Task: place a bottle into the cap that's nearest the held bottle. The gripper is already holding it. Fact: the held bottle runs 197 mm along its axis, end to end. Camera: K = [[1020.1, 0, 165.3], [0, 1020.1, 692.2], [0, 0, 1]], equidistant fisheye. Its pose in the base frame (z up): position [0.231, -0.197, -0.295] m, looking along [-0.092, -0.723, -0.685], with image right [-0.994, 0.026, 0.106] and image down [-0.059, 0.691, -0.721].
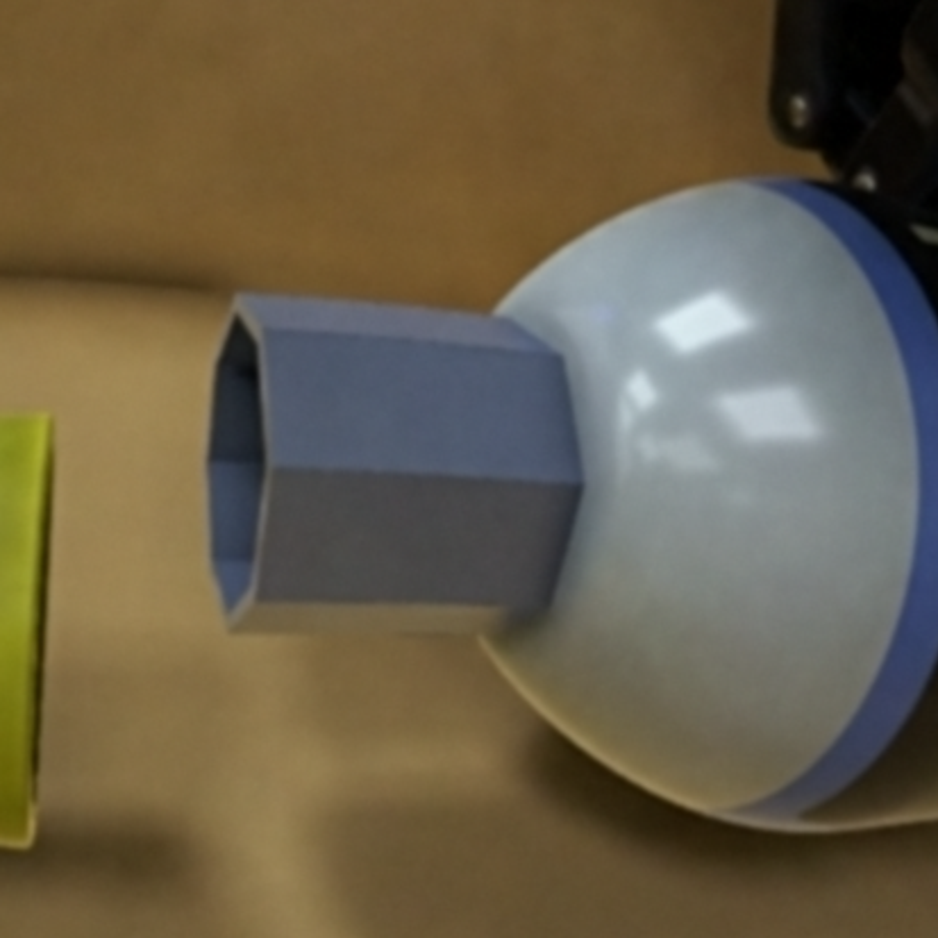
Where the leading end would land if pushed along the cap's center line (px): [53, 451]
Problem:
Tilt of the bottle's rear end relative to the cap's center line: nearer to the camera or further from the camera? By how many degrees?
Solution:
2° further
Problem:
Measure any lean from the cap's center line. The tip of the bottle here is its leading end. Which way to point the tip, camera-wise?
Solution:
Away from the camera.
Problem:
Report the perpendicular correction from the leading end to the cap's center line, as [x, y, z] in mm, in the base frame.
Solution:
[-0.1, 10.7, -9.9]
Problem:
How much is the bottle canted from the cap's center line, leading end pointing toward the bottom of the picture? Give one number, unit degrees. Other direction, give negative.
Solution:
3
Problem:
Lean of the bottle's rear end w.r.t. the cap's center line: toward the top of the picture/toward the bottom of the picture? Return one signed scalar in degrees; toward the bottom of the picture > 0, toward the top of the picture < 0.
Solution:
-3
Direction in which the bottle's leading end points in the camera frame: [-0.99, 0.01, -0.12]
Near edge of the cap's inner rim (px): [35, 651]
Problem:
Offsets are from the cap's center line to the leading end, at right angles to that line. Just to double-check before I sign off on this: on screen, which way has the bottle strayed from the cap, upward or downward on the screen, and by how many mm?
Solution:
Upward, 14.3 mm
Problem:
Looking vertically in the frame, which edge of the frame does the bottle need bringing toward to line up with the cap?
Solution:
The bottom edge
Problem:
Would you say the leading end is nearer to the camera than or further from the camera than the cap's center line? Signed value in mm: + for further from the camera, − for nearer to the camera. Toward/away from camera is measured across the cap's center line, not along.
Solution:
3.0
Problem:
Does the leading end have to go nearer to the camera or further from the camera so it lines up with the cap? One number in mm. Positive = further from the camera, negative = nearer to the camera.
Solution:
-3.0
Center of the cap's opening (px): [42, 630]
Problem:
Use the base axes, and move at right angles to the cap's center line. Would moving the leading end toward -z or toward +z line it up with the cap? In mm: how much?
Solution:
9.9 mm -z
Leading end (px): [232, 463]
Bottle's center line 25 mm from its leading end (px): [510, 477]
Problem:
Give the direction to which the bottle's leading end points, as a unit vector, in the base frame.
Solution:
[1.00, 0.07, -0.03]
